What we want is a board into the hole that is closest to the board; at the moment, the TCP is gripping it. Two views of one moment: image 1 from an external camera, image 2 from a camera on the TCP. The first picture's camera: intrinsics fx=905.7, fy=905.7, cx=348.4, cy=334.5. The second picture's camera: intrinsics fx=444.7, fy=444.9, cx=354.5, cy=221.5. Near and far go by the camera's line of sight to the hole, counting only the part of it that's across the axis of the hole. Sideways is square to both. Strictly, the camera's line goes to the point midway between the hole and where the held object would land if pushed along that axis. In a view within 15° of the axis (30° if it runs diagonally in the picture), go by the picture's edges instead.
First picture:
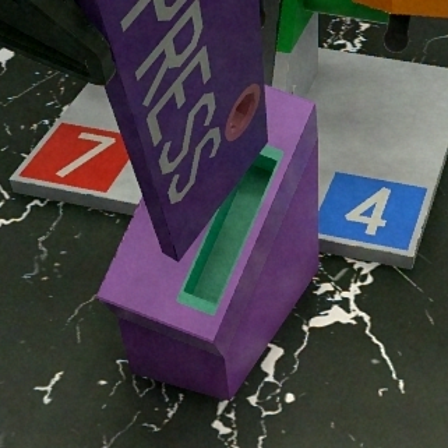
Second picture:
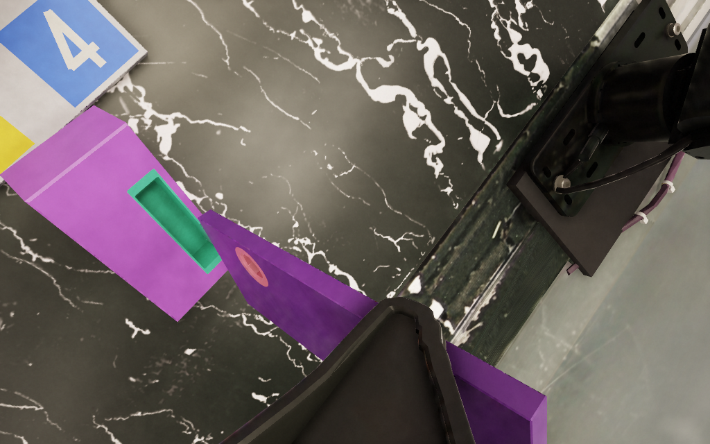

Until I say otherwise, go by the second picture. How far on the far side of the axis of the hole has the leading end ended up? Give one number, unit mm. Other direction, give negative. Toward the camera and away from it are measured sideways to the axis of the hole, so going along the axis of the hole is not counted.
+2
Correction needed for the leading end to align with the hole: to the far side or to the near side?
near side
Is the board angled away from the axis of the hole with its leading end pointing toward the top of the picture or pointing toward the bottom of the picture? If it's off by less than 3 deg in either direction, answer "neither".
neither
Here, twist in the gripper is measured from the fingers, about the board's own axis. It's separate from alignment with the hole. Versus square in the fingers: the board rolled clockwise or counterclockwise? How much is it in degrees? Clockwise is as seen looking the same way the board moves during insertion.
1 deg clockwise
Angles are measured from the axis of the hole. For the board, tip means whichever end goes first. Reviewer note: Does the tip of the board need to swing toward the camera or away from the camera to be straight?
The tip needs to swing 8° toward the camera.
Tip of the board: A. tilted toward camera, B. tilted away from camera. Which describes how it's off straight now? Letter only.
B
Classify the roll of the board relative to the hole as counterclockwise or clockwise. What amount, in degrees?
10 deg clockwise
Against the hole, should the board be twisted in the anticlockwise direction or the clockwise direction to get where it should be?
anticlockwise
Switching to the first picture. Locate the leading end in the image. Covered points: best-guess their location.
(216, 195)
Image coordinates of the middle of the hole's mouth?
(231, 225)
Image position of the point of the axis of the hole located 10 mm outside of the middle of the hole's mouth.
(227, 215)
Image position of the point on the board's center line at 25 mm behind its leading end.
(208, 152)
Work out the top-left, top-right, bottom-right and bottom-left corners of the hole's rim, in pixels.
(245, 148), (277, 160), (216, 304), (182, 291)
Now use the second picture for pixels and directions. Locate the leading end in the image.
(230, 259)
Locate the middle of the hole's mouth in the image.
(183, 226)
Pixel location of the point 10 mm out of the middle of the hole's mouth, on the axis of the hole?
(195, 235)
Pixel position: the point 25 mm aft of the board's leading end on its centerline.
(264, 282)
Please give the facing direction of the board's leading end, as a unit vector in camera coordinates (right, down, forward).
[-0.69, -0.28, 0.67]
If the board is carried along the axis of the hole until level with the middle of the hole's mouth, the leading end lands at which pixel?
(186, 228)
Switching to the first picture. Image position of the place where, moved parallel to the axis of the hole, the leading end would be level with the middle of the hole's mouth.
(230, 230)
